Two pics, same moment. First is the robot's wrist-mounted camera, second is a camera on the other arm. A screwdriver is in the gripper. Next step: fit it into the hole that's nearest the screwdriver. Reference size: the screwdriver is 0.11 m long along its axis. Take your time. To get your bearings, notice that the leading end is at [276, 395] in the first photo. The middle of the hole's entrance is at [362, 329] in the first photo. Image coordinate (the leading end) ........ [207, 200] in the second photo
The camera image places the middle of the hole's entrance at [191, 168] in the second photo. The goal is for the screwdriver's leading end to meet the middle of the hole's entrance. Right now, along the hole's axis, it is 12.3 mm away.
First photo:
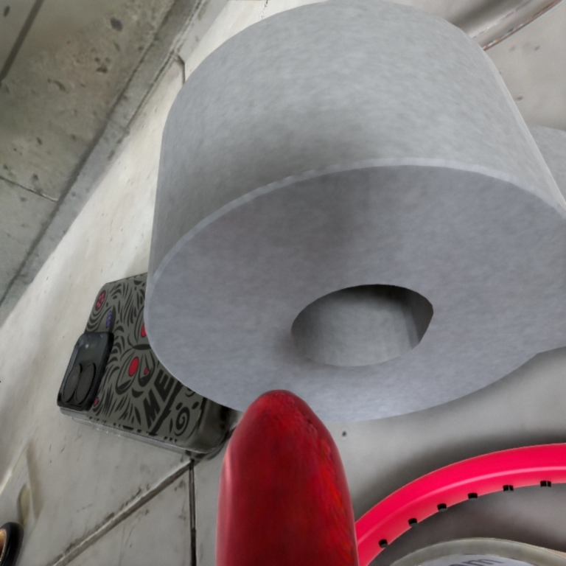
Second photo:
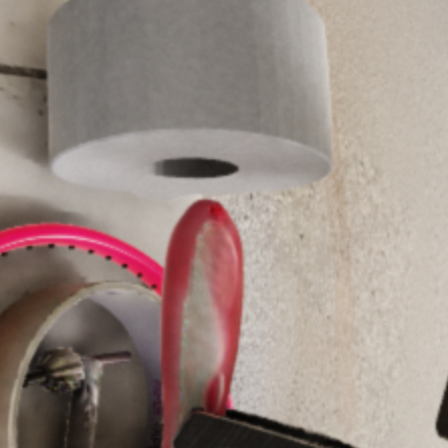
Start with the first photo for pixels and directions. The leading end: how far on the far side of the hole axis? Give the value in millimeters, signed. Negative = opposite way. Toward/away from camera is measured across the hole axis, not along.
-1.8
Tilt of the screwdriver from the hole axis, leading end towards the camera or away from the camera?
towards
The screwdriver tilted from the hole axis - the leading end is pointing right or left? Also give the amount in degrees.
0°
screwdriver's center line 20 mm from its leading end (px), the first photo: [285, 522]
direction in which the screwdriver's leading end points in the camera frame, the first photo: [-0.07, -0.82, 0.57]
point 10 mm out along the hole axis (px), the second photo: [192, 202]
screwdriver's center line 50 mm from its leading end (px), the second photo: [195, 391]
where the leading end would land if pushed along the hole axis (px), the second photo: [206, 155]
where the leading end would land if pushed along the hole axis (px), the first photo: [273, 333]
